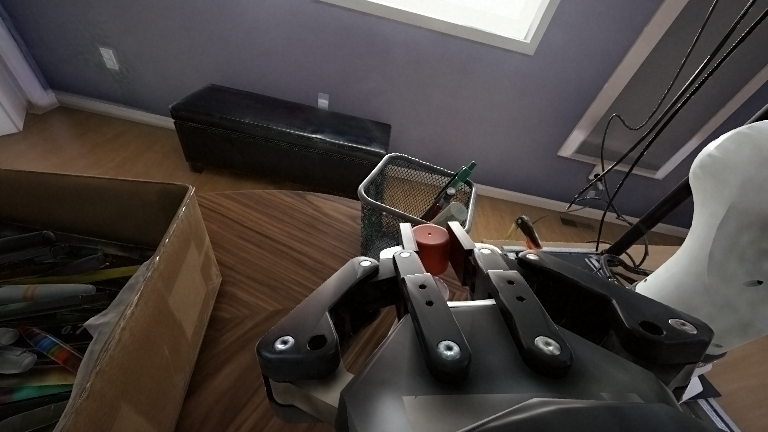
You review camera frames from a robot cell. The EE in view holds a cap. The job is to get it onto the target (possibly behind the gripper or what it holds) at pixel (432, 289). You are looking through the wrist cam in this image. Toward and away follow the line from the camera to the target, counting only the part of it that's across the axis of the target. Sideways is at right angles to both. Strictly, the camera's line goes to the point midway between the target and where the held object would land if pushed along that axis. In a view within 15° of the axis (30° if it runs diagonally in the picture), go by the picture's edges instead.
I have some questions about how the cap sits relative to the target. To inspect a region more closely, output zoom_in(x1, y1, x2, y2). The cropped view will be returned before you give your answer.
zoom_in(350, 230, 460, 340)
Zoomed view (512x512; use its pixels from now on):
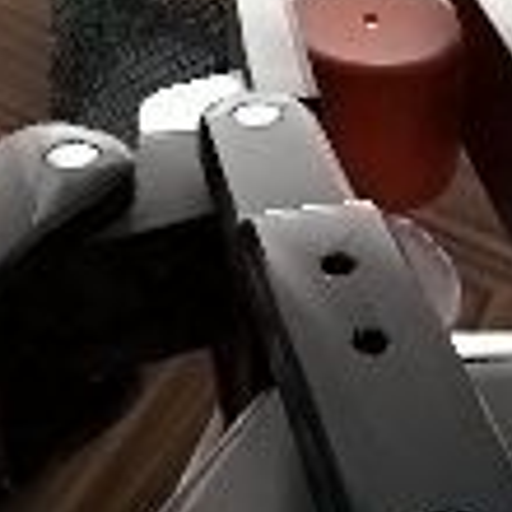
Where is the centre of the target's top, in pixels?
(383, 275)
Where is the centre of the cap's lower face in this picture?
(361, 153)
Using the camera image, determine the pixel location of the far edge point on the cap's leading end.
(393, 103)
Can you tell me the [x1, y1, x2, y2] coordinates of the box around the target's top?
[305, 207, 461, 349]
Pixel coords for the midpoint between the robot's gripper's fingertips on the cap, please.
(362, 33)
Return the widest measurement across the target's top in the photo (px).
168
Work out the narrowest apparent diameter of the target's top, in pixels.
124
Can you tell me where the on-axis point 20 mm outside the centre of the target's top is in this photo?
(432, 190)
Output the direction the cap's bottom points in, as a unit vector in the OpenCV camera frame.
[0.01, 0.88, 0.47]
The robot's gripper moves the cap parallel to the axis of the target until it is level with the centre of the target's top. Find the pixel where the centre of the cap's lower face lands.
(320, 234)
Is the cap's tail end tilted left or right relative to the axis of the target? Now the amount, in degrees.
17 deg left
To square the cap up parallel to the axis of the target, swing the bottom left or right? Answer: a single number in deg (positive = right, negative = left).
-17
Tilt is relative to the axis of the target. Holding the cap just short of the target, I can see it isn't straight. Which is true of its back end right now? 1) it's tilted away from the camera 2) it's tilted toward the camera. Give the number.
1
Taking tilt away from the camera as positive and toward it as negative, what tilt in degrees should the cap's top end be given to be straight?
-5°
